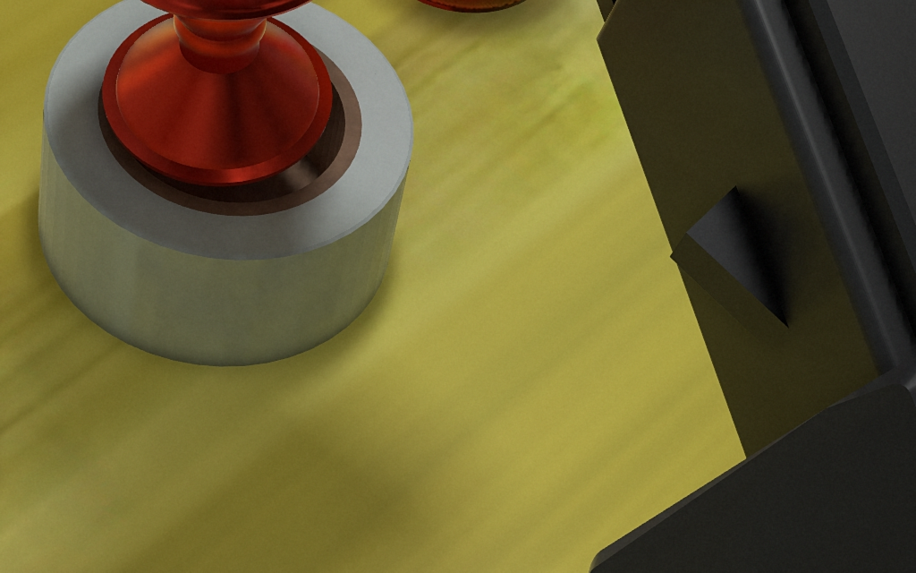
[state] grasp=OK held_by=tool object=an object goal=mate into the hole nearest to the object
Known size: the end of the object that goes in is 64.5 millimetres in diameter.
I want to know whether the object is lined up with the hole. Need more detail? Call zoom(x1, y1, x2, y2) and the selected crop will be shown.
zoom(0, 0, 510, 510)
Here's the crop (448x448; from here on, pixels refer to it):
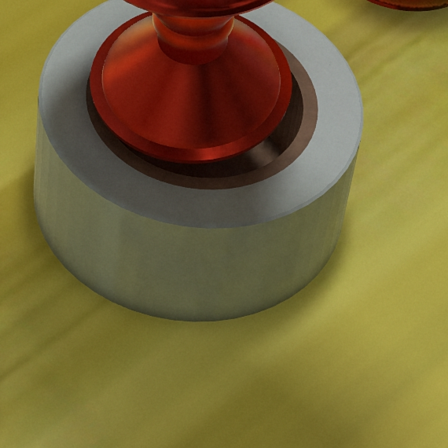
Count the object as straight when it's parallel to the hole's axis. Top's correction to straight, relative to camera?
3° away from the camera.
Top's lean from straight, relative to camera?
3° toward the camera.
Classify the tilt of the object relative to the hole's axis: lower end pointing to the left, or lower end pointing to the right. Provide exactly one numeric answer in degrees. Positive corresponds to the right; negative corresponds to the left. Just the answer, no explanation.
3
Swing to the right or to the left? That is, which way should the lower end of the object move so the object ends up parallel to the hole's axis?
left
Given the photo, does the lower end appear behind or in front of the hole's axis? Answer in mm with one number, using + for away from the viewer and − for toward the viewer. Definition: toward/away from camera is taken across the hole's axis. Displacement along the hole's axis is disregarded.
0.8
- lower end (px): (191,84)
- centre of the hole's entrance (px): (202,100)
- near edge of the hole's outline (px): (193,176)
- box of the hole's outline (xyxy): [101, 26, 303, 177]
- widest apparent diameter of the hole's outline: 203 px
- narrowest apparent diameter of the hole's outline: 150 px
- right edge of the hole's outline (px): (303,113)
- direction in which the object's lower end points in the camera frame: [-0.09, 0.58, 0.81]
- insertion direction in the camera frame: [-0.15, 0.61, 0.77]
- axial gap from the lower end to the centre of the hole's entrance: 5.6 mm
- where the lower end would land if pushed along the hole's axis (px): (189,96)
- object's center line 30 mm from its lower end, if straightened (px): (199,20)
